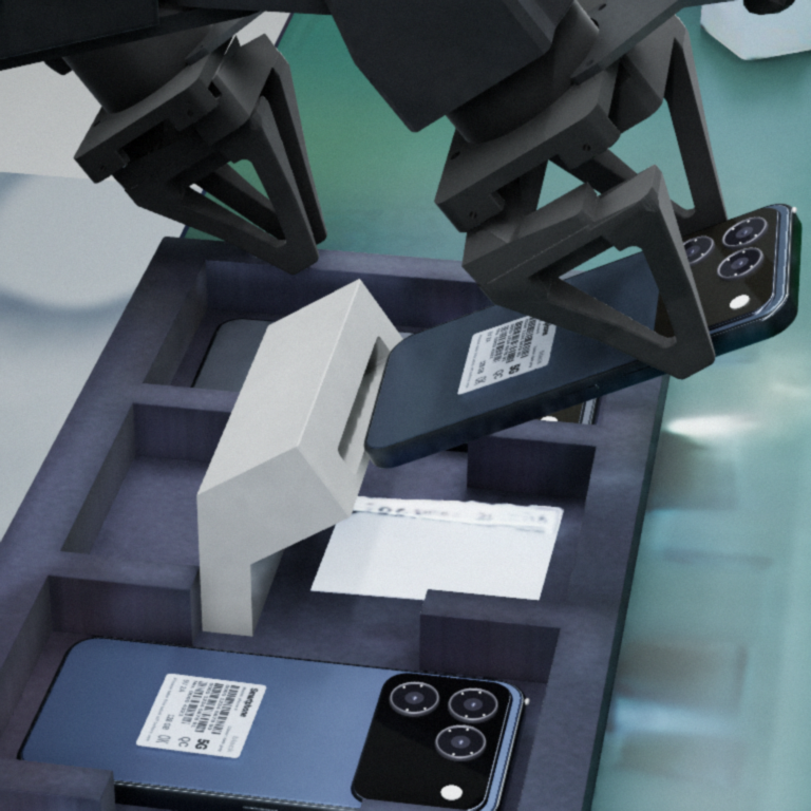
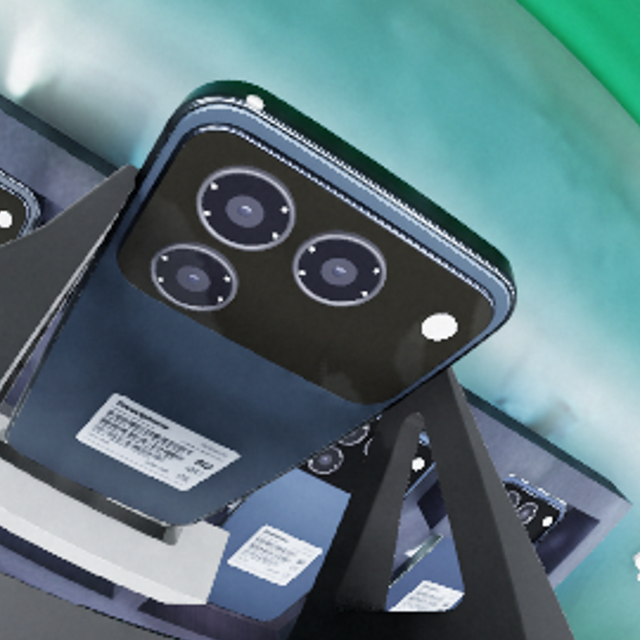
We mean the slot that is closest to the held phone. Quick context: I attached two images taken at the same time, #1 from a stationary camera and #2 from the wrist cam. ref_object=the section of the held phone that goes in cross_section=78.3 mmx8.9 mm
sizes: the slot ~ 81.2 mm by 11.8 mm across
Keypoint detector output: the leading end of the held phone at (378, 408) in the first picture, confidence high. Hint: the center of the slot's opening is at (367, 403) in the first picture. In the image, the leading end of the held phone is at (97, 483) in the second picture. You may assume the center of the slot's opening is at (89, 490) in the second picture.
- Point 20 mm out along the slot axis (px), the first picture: (412, 380)
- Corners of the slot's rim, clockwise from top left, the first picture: (378, 333), (395, 358), (355, 476), (336, 451)
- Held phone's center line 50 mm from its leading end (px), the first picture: (503, 362)
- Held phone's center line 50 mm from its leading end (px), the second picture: (146, 437)
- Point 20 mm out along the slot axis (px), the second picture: (103, 482)
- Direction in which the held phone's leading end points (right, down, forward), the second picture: [-0.46, 0.63, 0.62]
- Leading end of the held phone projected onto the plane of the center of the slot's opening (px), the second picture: (95, 484)
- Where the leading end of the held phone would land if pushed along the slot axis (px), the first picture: (371, 411)
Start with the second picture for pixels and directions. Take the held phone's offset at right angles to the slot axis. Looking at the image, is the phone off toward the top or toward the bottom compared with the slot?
It's off toward the top of the image.
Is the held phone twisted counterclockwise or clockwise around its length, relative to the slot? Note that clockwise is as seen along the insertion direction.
Counterclockwise
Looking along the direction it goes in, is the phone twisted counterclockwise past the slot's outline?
Yes.
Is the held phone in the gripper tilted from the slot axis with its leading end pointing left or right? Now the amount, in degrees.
Left, 1°
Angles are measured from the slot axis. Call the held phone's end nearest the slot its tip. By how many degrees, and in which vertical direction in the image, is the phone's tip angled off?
7° down
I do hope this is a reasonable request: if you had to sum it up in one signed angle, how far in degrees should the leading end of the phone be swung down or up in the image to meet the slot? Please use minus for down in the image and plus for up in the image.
+7°
